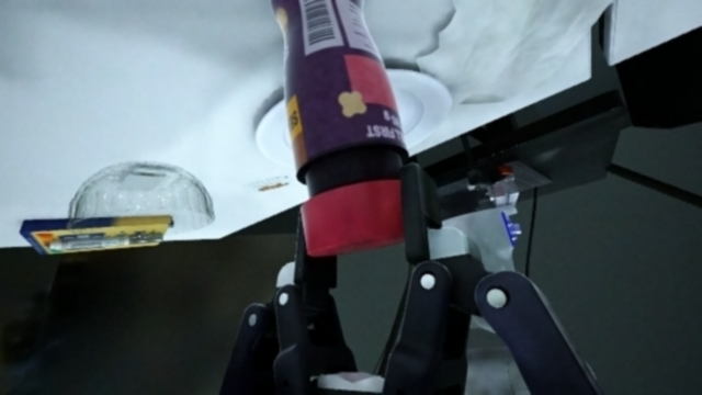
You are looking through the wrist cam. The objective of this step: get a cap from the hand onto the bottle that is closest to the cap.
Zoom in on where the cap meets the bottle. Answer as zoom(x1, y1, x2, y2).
zoom(260, 110, 460, 310)
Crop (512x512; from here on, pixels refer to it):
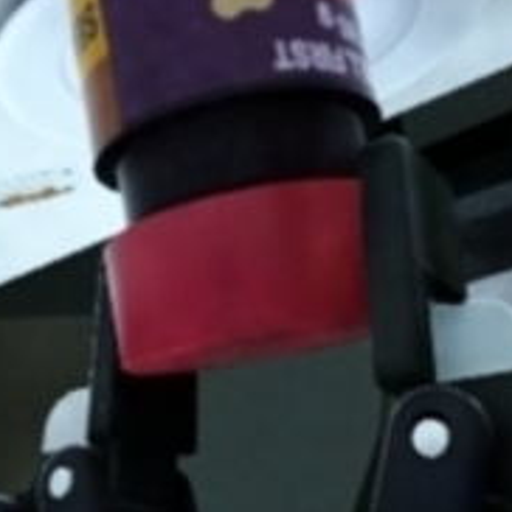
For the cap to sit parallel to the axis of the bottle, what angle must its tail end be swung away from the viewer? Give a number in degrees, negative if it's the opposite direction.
0
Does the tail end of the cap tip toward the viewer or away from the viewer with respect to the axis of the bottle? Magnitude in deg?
0°
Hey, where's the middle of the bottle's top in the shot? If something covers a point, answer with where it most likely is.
(252, 214)
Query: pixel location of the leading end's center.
(252, 228)
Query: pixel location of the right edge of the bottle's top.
(376, 188)
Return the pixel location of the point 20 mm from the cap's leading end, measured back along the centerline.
(275, 346)
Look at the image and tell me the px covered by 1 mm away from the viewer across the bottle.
1.4
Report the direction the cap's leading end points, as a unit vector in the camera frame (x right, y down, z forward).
[-0.18, -0.95, 0.24]
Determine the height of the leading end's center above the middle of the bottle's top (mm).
2 mm
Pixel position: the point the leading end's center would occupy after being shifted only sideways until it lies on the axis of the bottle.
(254, 228)
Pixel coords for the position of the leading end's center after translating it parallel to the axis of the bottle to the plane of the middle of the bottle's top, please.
(249, 215)
